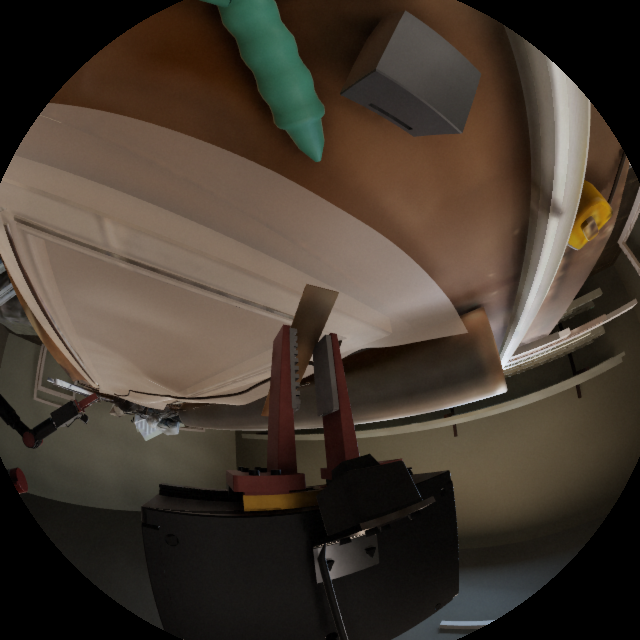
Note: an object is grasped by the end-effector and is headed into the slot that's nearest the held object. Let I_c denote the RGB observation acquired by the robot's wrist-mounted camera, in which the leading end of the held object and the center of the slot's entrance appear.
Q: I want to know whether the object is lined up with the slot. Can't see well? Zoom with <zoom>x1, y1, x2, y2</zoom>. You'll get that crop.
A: <zoom>180, 60, 520, 400</zoom>
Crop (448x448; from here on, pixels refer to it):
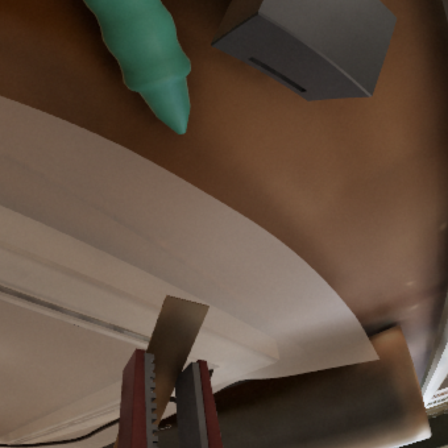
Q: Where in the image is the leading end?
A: x=188, y=300
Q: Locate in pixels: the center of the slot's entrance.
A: x=278, y=74
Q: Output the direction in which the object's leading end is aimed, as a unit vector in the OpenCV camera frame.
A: [0.35, -0.83, -0.43]
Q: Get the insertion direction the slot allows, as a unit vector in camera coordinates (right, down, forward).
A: [0.34, -0.83, -0.44]
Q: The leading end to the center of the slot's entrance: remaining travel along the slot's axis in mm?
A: 83.6 mm
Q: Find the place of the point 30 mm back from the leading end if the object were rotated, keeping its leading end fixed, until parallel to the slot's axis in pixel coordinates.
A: x=164, y=363
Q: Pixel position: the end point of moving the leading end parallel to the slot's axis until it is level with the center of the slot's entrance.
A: x=271, y=95
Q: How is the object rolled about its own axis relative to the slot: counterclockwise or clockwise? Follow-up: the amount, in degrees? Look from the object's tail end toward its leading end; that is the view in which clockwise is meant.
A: Counterclockwise, 3 deg
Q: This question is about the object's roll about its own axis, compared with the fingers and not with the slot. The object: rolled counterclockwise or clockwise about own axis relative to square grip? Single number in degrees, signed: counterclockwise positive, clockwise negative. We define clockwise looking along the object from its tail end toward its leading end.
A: +1
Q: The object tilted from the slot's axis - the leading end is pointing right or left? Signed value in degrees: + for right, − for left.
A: 0
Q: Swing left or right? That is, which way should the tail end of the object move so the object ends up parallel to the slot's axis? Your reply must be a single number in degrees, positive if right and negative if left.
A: 0
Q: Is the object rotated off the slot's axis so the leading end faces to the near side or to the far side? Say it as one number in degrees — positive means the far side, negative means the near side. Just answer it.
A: +1
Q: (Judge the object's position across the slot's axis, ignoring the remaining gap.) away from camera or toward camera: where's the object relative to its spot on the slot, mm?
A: away from camera, 19.7 mm
